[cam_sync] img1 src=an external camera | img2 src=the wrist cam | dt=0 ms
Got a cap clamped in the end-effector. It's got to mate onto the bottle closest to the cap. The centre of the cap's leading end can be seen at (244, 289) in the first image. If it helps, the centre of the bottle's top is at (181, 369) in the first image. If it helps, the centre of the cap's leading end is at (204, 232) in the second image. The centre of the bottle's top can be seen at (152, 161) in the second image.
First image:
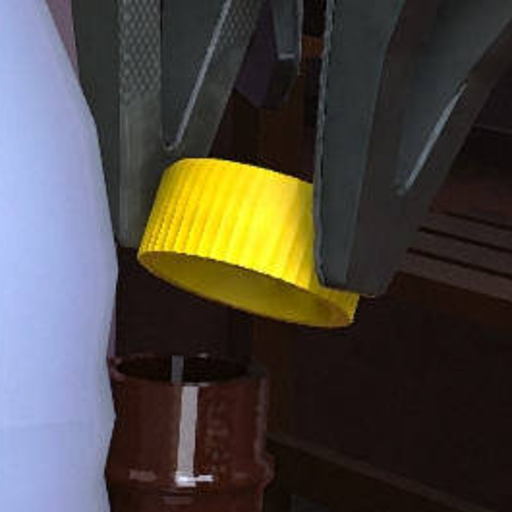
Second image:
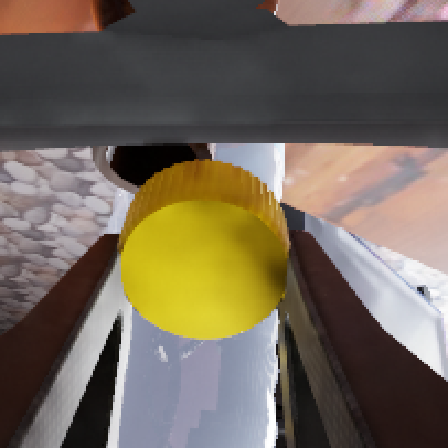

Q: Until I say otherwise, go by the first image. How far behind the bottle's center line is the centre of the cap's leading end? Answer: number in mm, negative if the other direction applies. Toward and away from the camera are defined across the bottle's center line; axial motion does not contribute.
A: -10

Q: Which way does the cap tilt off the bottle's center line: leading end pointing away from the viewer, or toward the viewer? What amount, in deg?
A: Toward, 21.1°

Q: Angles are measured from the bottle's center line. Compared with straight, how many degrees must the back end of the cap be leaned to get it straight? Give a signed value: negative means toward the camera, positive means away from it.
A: -21.1°

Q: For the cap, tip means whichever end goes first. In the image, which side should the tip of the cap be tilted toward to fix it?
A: Right

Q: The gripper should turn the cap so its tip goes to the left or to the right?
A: So the tip goes to the right.
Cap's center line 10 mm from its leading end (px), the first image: (264, 222)
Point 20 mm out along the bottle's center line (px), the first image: (185, 231)
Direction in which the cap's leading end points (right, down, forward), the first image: [-0.30, 0.94, -0.13]
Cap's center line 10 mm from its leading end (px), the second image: (203, 261)
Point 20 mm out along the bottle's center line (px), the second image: (135, 243)
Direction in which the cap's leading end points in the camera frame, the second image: [0.09, -0.46, 0.89]
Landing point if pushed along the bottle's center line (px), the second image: (210, 179)
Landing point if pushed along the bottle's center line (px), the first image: (241, 384)

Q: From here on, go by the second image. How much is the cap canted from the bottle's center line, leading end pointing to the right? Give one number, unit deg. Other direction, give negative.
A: -0.5

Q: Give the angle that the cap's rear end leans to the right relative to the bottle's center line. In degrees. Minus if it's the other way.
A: 0.5

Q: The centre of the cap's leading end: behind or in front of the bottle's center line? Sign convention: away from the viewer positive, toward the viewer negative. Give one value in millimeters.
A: 3

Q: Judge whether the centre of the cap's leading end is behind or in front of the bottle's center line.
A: Behind
